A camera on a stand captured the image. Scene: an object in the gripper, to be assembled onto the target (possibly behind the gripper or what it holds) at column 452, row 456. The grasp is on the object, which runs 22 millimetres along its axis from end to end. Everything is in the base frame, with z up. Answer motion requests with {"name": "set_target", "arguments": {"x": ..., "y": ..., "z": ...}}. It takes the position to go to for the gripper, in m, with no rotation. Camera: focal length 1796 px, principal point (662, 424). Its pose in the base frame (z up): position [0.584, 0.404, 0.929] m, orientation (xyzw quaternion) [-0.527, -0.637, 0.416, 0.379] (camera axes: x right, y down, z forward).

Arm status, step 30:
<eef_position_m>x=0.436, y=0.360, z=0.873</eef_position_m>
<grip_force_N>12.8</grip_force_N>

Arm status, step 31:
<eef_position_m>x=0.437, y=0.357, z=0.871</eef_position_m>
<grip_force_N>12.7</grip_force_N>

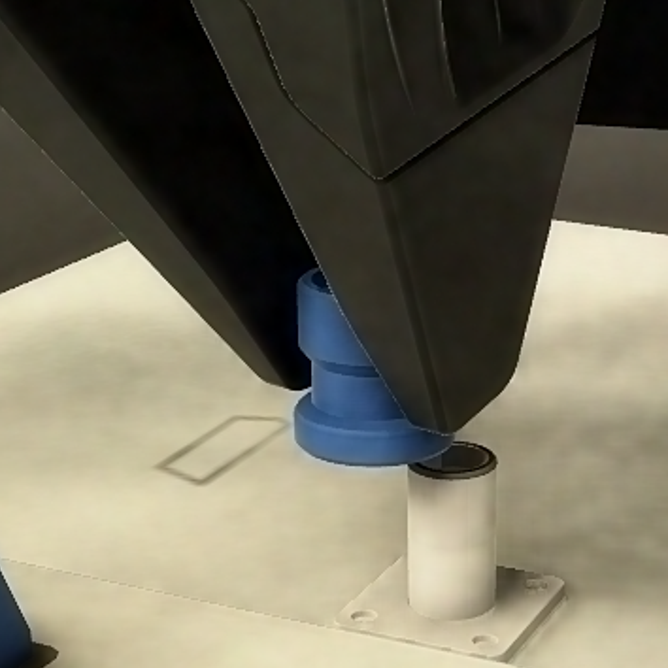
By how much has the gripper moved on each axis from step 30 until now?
x=0.001, y=-0.003, z=-0.002

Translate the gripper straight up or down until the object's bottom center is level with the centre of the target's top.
{"name": "set_target", "arguments": {"x": 0.437, "y": 0.357, "z": 0.868}}
